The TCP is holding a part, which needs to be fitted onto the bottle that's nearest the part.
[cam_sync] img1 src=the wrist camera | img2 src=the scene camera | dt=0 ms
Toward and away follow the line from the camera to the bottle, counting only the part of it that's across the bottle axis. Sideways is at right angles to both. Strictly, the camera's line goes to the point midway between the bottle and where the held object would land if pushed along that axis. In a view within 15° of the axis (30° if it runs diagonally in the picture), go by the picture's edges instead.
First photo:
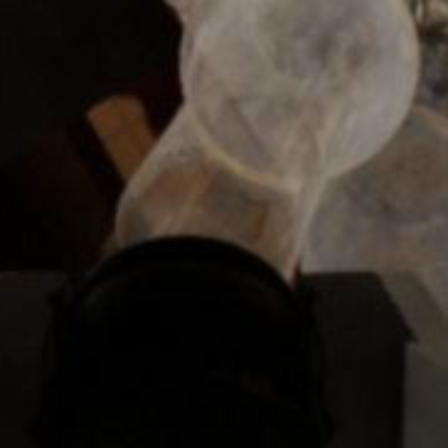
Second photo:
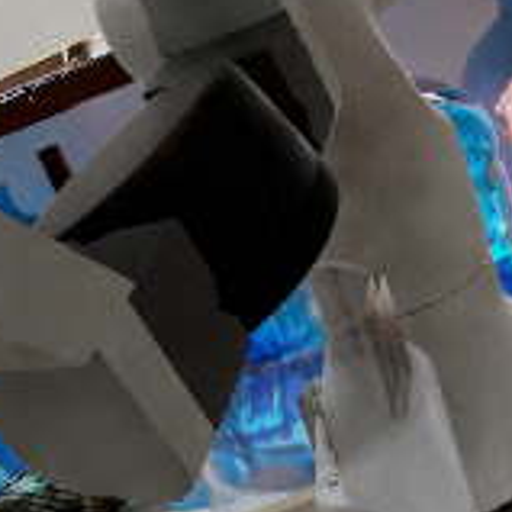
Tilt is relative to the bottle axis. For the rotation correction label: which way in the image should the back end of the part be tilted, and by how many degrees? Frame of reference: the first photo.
Left, 19°
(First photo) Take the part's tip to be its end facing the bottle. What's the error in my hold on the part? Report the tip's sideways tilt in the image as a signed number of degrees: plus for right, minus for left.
-19°
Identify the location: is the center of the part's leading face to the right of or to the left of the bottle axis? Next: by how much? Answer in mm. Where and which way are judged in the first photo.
3.0 mm right
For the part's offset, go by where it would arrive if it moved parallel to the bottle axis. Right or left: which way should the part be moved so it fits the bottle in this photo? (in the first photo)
left
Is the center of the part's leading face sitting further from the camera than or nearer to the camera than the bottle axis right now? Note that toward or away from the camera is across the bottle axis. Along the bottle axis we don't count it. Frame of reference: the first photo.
further
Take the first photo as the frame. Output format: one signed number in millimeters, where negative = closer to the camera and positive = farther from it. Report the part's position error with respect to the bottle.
1.6
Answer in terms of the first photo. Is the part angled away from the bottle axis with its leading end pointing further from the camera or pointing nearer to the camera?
nearer
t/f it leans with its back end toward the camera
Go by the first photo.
false
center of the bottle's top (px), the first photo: (182, 278)
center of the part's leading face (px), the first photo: (183, 328)
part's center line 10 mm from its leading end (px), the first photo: (183, 402)
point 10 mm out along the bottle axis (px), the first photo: (161, 319)
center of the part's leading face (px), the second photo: (230, 270)
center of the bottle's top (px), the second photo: (279, 314)
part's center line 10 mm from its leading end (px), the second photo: (168, 206)
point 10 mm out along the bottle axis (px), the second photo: (250, 233)
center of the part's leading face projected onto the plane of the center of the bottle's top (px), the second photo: (252, 326)
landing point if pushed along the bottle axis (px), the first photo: (196, 298)
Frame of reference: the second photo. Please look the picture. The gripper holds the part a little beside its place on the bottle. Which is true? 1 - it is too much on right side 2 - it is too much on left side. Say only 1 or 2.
2
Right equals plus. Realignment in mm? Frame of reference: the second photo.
3.4 mm
